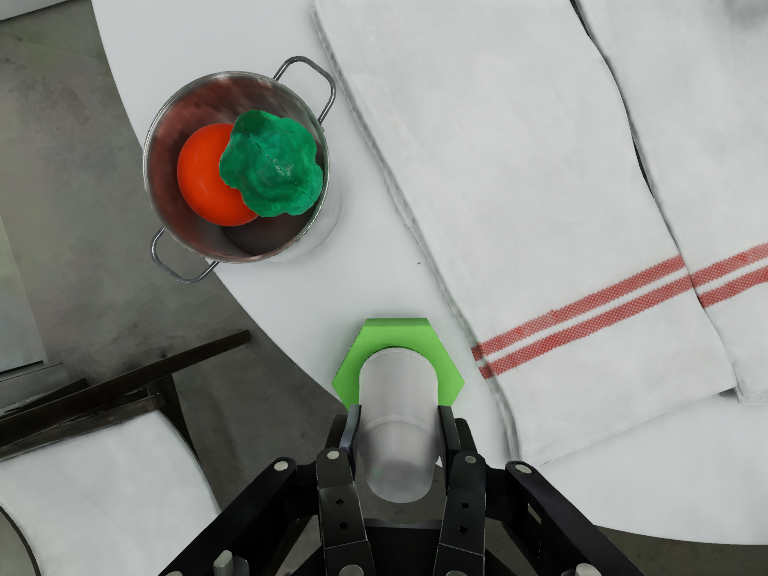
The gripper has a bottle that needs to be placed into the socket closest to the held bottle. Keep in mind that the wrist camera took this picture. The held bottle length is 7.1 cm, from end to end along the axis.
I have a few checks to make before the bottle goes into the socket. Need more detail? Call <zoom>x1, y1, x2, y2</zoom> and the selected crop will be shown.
<zoom>330, 300, 550, 520</zoom>
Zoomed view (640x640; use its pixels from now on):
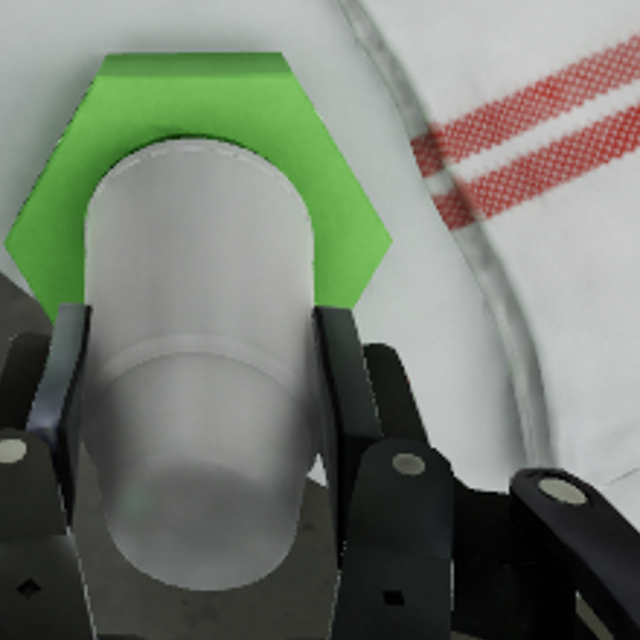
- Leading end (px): (198, 236)
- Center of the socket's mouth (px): (197, 243)
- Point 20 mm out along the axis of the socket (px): (198, 276)
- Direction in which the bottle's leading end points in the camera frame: [0.03, -0.32, 0.95]
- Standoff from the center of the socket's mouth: 7.4 mm
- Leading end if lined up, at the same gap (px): (197, 254)
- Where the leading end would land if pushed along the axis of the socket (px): (198, 225)
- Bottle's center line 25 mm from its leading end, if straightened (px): (199, 280)
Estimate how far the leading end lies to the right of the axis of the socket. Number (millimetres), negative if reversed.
0.3
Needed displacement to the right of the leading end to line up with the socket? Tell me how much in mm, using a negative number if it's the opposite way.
-0.3
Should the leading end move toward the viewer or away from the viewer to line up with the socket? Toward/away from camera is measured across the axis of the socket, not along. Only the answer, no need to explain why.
Away
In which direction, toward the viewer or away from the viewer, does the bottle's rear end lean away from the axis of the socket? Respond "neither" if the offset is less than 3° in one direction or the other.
Away
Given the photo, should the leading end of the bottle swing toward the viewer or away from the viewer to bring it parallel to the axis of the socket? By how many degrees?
15° away
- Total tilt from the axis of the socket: 15°
